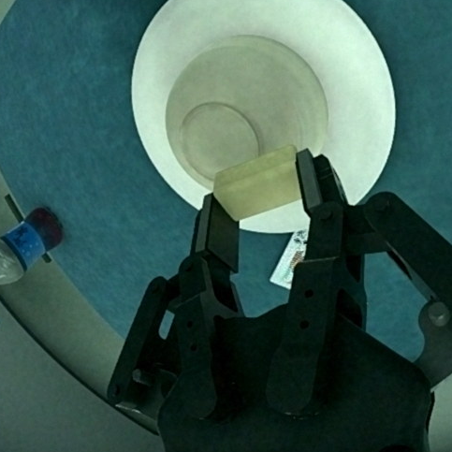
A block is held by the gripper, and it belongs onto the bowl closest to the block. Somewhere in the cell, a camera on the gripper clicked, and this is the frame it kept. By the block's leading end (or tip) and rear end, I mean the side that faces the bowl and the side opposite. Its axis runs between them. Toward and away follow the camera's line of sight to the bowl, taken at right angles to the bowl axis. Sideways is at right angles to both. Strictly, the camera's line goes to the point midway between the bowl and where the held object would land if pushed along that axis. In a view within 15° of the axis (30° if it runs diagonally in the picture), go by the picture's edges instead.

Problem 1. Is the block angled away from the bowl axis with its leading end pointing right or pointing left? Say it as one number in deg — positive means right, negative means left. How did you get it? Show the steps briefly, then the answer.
Leading end at [261, 173]
10 mm back along its center line: [263, 188]
If it were straight, that would be at [255, 183]
The difference has a component of 8.8 px right
At about 2.13 px/mm, that's 8.8 / 2.13 = 4.1 mm
Its rear end leans asin(4.1 / 10) = 24° that way, so its leading end points left
Final answer: -24

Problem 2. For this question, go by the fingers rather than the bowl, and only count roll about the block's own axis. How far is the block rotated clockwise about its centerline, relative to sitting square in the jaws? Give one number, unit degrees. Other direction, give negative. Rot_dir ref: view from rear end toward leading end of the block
6

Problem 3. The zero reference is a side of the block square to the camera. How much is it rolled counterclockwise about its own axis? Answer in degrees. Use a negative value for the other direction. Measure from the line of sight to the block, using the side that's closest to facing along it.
21

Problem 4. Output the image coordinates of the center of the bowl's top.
[217, 145]

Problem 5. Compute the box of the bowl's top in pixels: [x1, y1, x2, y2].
[179, 103, 259, 183]

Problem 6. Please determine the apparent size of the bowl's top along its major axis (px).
87 px

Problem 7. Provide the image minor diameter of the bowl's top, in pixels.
72 px

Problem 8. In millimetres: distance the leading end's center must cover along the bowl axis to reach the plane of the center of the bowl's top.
18.8 mm

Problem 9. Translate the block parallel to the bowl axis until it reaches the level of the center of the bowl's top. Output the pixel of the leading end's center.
[271, 157]
